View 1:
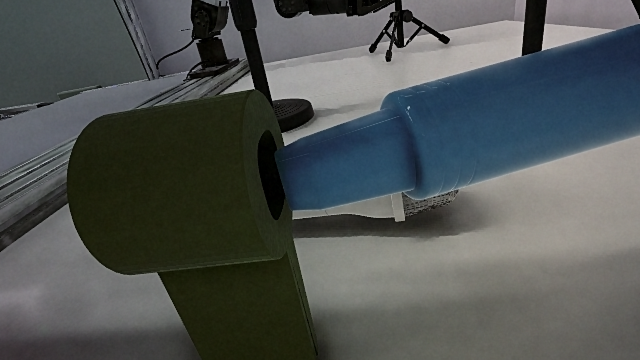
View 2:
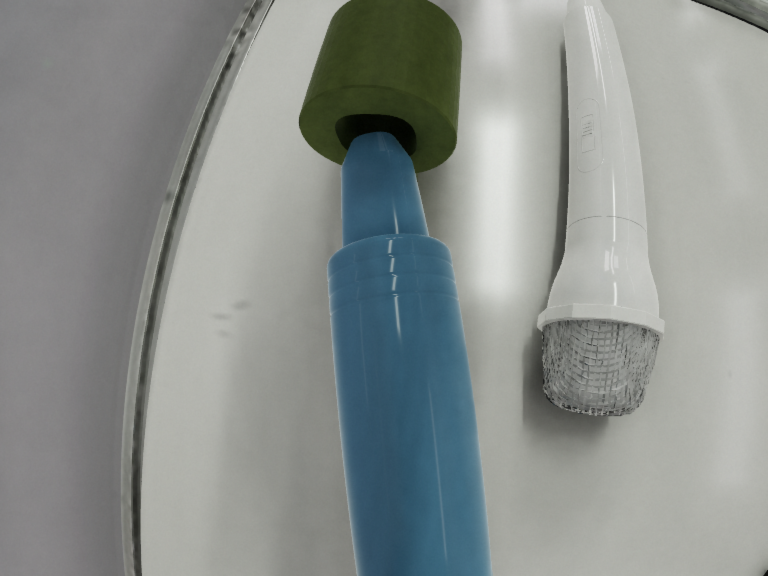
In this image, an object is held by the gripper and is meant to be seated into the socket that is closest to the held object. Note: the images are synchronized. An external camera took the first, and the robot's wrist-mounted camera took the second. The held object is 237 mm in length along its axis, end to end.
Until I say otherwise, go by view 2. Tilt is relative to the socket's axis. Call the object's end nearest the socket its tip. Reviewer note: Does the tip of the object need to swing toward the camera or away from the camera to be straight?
The tip needs to swing 6° toward the camera.

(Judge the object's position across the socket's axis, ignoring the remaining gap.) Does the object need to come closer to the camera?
Yes.

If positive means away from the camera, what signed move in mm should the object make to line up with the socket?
-2.5 mm

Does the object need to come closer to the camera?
Yes.

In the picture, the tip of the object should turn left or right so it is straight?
right

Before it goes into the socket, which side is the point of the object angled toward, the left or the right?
It's angled toward the left.
